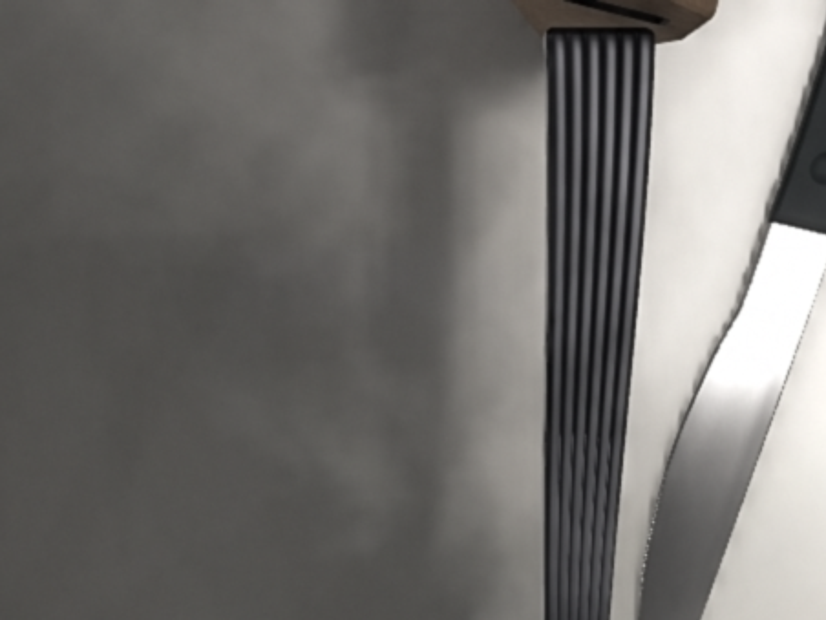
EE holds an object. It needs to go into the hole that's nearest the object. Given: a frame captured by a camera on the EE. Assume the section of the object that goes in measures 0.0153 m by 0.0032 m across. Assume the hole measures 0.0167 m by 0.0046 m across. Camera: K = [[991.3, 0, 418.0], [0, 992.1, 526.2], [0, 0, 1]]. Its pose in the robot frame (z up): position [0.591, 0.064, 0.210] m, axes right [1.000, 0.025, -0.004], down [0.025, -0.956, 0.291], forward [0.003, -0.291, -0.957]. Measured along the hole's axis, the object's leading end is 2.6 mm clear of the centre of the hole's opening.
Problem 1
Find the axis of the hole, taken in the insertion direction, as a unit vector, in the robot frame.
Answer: [0.20, 0.98, 0.00]
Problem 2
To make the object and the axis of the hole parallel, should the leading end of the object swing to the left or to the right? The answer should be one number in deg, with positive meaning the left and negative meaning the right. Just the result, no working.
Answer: -13
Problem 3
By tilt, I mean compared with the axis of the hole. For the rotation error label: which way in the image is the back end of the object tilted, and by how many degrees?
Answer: Right, 13°
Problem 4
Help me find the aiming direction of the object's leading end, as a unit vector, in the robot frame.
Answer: [-0.03, 1.00, -0.03]
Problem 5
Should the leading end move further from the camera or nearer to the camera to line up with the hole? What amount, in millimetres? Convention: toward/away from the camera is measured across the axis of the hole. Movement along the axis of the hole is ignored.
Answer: further, 0.4 mm
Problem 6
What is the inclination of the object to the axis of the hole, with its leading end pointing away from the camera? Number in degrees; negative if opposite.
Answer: 0
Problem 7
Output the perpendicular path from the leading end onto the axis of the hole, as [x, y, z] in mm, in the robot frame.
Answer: [0.0, 0.0, -0.4]
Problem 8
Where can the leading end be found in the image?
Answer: [599, 26]
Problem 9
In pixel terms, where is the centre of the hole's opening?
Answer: [604, 6]
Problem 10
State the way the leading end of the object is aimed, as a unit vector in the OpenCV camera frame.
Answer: [0.00, -0.96, -0.26]
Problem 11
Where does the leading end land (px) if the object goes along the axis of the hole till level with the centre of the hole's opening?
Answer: [604, 6]
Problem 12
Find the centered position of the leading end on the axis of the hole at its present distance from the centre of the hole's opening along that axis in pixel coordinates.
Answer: [599, 27]
